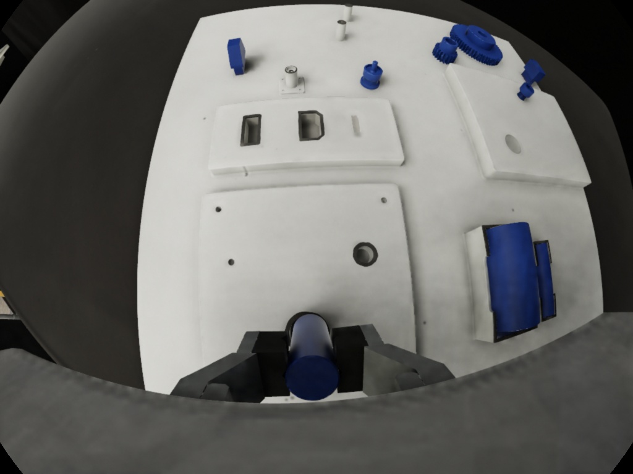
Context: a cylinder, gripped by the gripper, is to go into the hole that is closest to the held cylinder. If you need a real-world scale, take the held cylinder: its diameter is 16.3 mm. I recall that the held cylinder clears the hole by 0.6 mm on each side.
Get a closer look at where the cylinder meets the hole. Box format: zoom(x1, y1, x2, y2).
zoom(240, 270, 360, 390)
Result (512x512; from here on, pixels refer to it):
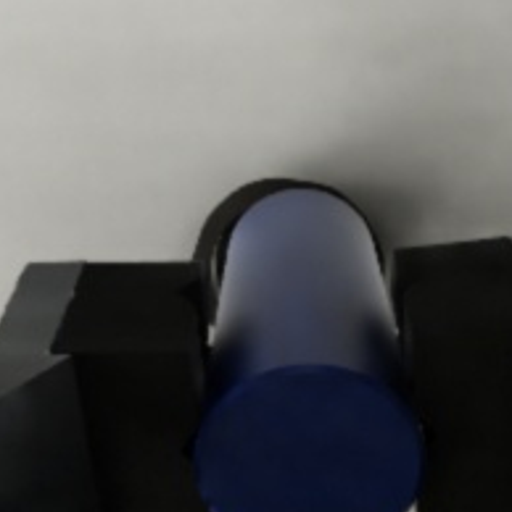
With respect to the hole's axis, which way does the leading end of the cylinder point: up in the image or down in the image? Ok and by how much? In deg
Up, 10°
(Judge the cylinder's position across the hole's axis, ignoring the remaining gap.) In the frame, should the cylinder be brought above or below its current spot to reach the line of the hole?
Below
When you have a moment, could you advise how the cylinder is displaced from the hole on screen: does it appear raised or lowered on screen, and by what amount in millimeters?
Raised, 2 mm
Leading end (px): (301, 256)
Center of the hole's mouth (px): (288, 272)
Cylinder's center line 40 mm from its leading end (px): (307, 409)
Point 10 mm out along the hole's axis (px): (287, 286)
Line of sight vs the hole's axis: 8°
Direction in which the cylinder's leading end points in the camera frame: [-0.04, 0.04, 1.00]
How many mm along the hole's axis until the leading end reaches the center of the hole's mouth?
Unclear from nearly end-on: roughly 0 to 12 mm. A side view would settle it.
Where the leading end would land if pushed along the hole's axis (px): (301, 253)
